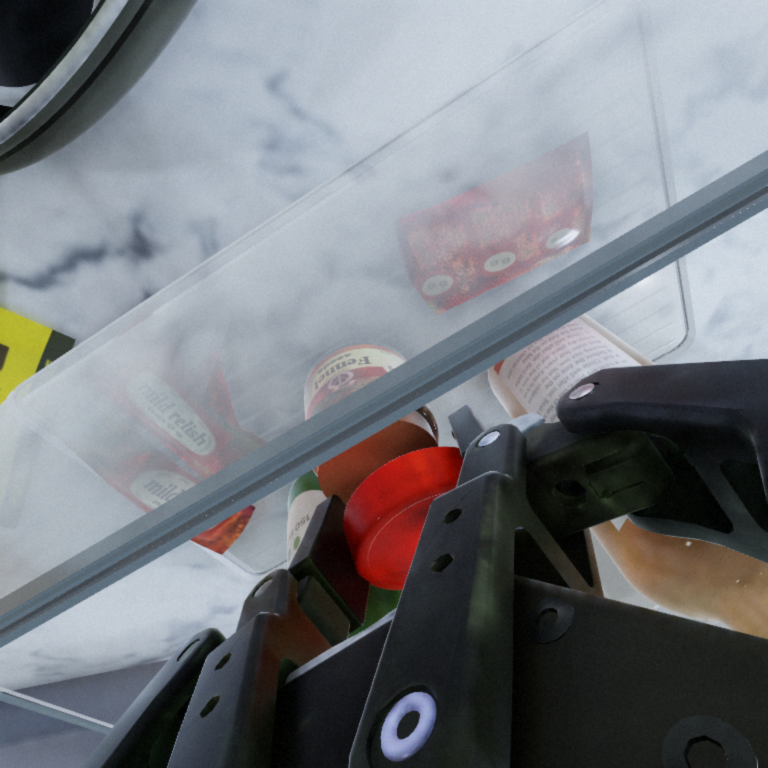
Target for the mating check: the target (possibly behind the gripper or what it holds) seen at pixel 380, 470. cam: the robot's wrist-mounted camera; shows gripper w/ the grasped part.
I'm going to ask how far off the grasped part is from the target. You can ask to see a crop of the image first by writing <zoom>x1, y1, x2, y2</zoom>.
<zoom>280, 350, 550, 620</zoom>
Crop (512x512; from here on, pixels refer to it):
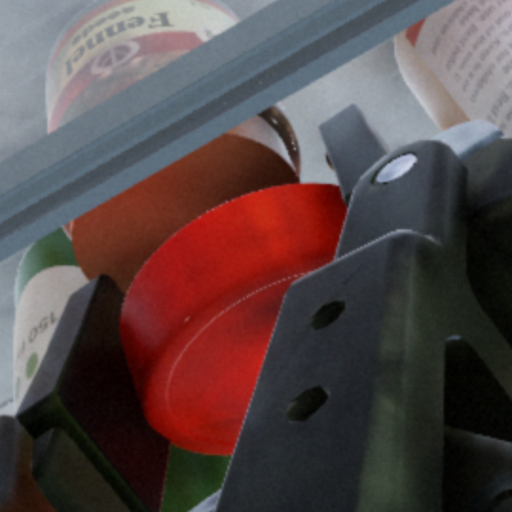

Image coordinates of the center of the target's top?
[191, 228]

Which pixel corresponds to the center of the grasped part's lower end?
[262, 292]

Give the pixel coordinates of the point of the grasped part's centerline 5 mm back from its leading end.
[274, 318]

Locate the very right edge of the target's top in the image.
[305, 193]

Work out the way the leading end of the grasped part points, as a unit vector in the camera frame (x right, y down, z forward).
[-0.30, -0.56, 0.77]

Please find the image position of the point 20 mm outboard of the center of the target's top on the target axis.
[215, 320]

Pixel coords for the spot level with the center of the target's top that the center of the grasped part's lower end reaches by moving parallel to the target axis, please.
[237, 217]

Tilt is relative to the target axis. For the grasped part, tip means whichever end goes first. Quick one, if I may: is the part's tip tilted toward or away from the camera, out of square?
Toward

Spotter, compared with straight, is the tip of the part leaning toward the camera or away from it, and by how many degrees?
Toward the camera, 5°
